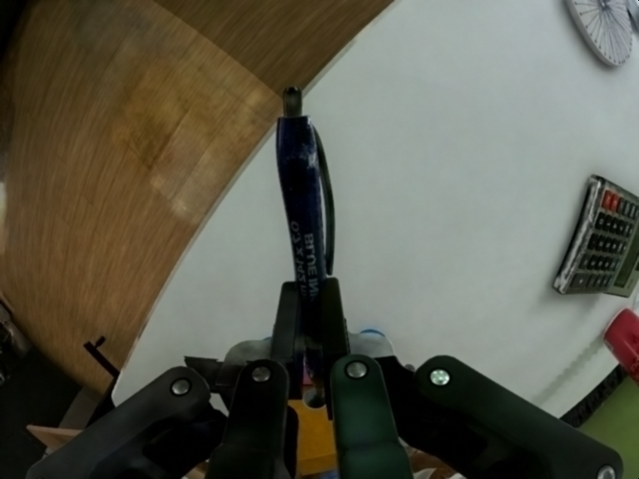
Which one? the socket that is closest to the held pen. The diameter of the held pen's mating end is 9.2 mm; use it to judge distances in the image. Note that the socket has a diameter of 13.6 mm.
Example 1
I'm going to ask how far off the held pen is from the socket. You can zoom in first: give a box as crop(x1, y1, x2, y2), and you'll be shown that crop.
crop(270, 340, 370, 440)
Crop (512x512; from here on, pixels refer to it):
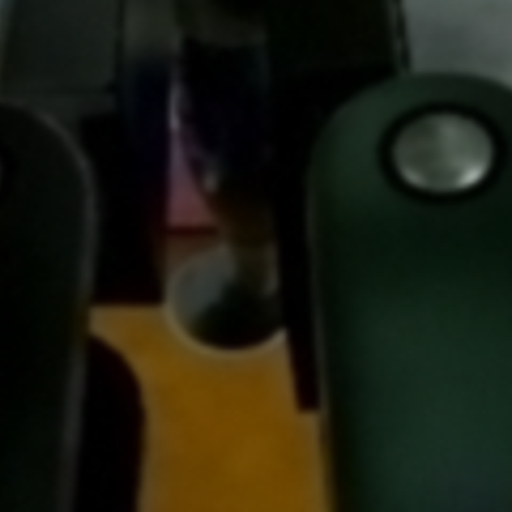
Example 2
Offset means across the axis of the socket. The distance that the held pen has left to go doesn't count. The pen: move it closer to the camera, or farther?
Farther
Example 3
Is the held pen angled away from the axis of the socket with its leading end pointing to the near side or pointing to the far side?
Far side
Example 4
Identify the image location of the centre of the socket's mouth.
(233, 299)
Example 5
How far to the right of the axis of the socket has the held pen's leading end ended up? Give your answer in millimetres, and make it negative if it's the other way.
3.2
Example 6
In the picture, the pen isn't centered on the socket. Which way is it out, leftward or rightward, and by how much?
Rightward, 3.2 mm
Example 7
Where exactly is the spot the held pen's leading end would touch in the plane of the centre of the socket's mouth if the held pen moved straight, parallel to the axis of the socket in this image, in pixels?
(264, 308)
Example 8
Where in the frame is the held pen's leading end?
(262, 287)
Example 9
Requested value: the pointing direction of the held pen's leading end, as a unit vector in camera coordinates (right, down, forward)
[0.05, 0.87, 0.49]
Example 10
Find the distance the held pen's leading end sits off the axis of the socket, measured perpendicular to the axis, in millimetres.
3.6
